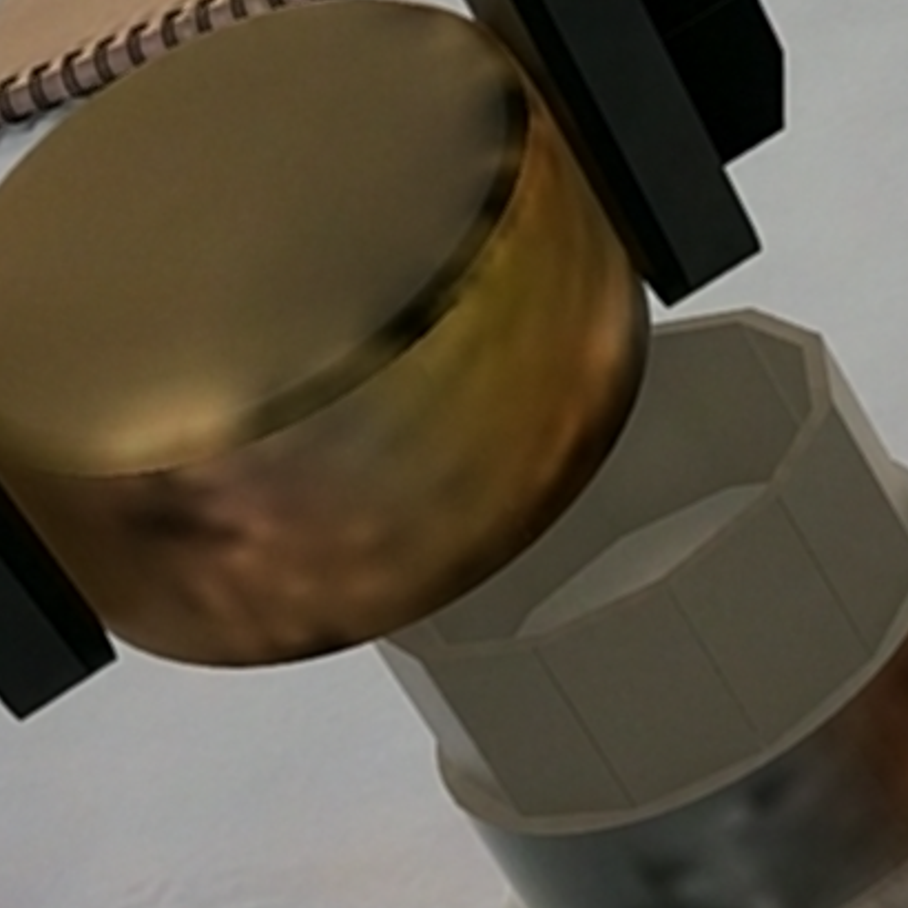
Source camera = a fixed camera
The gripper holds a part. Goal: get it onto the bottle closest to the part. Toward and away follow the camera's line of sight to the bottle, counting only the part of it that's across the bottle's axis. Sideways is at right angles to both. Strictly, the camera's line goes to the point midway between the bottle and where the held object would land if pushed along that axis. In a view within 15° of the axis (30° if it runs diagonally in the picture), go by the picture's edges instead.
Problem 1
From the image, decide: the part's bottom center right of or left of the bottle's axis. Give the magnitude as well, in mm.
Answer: 11 mm left
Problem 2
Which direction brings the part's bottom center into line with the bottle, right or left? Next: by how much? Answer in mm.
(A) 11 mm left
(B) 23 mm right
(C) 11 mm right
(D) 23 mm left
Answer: C
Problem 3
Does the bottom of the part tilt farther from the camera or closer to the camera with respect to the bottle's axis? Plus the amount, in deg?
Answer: 14° farther
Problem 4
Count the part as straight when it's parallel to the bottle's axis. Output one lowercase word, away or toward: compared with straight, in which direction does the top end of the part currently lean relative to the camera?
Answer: toward
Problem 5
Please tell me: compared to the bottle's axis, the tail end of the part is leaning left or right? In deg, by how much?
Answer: 1° right
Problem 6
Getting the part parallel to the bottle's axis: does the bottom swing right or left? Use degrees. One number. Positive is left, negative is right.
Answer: -1
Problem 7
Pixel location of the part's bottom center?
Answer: x=352, y=418
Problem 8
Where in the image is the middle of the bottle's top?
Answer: x=592, y=477
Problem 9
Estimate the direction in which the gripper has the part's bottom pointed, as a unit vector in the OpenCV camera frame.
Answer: [0.33, 0.69, 0.65]
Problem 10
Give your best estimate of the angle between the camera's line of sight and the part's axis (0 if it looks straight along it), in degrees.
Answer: 52
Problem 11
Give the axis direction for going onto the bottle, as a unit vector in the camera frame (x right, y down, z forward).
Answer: [0.44, 0.78, 0.45]
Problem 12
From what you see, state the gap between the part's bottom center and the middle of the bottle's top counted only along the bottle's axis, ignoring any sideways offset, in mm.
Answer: 12
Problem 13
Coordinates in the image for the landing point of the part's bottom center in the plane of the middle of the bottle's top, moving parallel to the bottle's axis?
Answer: x=448, y=565
